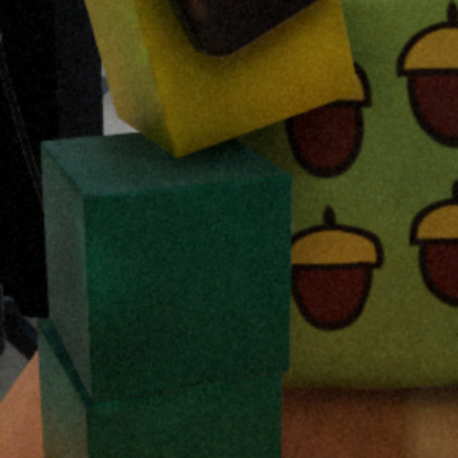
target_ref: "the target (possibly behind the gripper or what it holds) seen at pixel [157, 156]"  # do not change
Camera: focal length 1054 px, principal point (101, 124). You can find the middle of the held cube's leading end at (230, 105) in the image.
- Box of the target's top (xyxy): [38, 122, 294, 199]
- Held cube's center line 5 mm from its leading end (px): (223, 75)
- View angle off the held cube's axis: 73°
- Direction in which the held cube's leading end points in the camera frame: [0.26, 0.92, 0.29]
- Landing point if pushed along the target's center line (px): (230, 128)
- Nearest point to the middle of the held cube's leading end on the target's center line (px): (157, 130)

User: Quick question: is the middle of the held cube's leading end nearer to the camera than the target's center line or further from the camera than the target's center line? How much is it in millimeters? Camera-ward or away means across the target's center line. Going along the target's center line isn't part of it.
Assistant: Further, 14.9 mm

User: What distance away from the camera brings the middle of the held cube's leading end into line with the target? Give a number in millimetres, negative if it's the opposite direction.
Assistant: -14.9

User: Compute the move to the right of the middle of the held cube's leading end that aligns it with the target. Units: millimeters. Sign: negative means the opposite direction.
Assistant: -11.0

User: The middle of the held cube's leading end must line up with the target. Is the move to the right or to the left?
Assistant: Left

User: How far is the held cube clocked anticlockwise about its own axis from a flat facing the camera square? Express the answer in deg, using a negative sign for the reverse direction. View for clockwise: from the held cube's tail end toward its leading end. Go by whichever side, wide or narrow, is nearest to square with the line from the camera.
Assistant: 19

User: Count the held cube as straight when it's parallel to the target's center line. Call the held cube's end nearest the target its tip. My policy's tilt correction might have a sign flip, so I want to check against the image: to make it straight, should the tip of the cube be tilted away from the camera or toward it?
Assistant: The tip should be tilted toward the camera.

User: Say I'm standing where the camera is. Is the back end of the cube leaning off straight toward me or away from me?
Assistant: Toward

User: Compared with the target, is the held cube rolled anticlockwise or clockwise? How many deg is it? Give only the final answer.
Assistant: Anticlockwise, 2°

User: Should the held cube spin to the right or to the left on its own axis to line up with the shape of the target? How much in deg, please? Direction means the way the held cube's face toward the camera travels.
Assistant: Left, 2°
